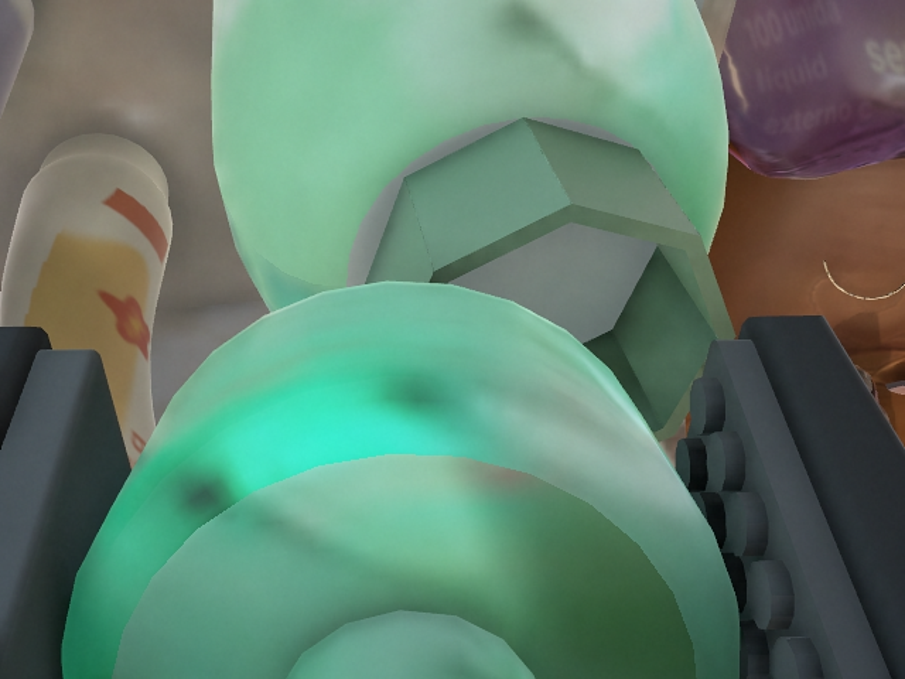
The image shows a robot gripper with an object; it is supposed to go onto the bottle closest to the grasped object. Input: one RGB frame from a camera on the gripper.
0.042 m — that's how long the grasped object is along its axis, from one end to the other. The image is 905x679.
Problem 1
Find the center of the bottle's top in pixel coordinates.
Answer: (566, 360)
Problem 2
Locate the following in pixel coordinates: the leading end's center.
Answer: (403, 533)
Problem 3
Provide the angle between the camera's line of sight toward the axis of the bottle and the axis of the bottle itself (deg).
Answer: 42°
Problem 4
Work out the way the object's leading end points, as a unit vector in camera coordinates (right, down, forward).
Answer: [-0.06, -0.31, 0.95]
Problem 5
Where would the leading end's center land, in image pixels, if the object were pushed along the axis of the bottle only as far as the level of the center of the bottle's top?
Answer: (372, 377)
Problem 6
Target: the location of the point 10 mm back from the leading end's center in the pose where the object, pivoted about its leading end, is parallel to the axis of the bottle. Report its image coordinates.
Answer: (430, 666)
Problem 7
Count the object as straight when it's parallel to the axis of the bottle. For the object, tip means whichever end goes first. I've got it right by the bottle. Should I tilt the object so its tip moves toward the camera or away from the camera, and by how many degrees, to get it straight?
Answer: Tip toward the camera, 20°
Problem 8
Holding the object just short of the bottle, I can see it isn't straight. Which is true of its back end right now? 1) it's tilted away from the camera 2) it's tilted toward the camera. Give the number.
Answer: 2
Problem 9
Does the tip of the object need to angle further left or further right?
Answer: Further left
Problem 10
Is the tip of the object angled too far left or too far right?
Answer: Too far right
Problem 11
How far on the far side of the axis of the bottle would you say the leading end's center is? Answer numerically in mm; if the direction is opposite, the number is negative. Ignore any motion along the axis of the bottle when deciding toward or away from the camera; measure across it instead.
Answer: -4
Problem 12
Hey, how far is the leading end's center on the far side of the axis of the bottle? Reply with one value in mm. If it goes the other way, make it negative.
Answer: -4
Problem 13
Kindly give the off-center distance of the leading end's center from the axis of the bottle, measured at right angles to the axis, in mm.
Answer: 15 mm
